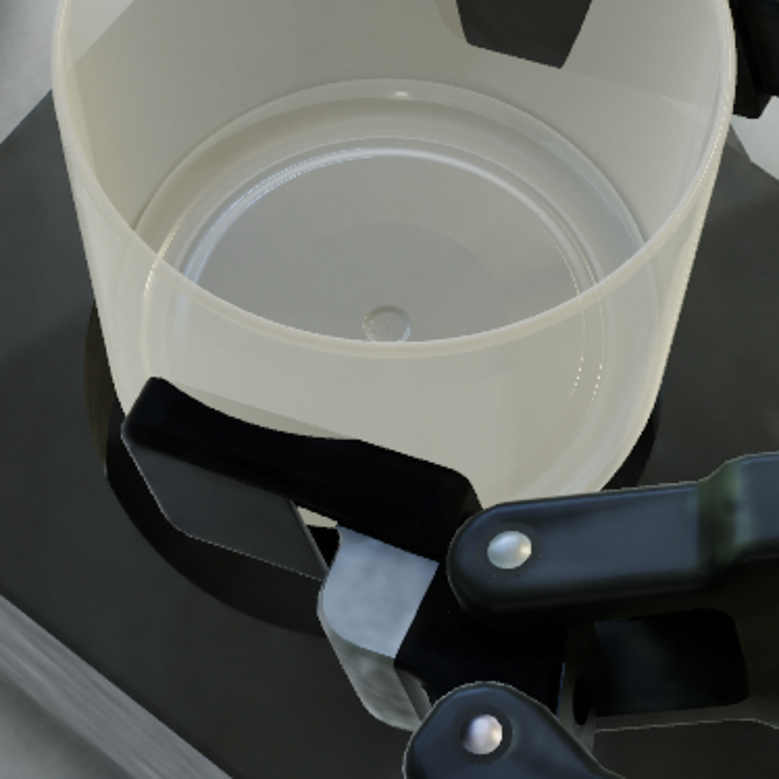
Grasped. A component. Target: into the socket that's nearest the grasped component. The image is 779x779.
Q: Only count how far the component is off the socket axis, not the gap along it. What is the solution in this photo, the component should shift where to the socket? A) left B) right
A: A

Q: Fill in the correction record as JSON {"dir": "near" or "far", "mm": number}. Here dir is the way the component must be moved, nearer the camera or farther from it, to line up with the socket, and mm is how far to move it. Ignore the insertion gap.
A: {"dir": "far", "mm": 3}

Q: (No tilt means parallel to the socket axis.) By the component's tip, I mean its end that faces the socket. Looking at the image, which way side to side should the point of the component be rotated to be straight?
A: Right

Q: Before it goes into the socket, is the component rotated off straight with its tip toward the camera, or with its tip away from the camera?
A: It's rotated with its tip toward the camera.
